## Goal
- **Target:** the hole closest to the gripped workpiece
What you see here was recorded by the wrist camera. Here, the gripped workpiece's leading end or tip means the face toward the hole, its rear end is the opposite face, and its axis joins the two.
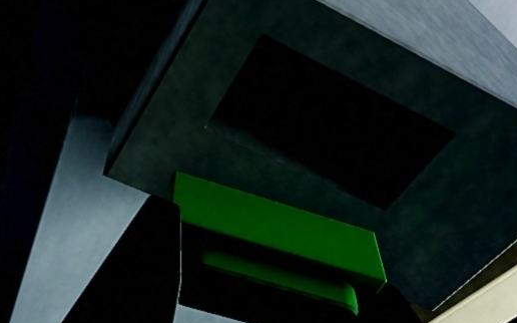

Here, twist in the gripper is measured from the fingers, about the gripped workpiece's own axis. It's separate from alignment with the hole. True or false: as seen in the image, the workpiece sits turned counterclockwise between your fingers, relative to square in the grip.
True

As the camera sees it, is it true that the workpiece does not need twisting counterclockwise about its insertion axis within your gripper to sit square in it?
Yes

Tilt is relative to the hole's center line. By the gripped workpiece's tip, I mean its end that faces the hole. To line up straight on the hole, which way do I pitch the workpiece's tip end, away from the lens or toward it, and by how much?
Away from the lens, 2°

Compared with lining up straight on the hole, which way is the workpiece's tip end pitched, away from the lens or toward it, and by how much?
Toward the lens, 2°

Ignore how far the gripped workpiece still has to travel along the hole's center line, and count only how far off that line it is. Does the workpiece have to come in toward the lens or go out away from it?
in

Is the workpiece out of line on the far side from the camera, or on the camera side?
On the far side from the camera, 5.8 mm.

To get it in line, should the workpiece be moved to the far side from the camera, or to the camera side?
To the camera side, 5.8 mm.

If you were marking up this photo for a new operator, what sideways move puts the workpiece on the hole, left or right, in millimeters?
Right, 11.4 mm

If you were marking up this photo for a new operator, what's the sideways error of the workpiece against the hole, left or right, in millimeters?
Left, 11.4 mm

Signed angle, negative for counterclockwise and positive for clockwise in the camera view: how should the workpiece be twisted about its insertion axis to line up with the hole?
8°

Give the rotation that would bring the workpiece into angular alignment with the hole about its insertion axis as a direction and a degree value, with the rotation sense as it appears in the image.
clockwise 8 deg

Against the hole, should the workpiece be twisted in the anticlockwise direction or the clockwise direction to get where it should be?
clockwise
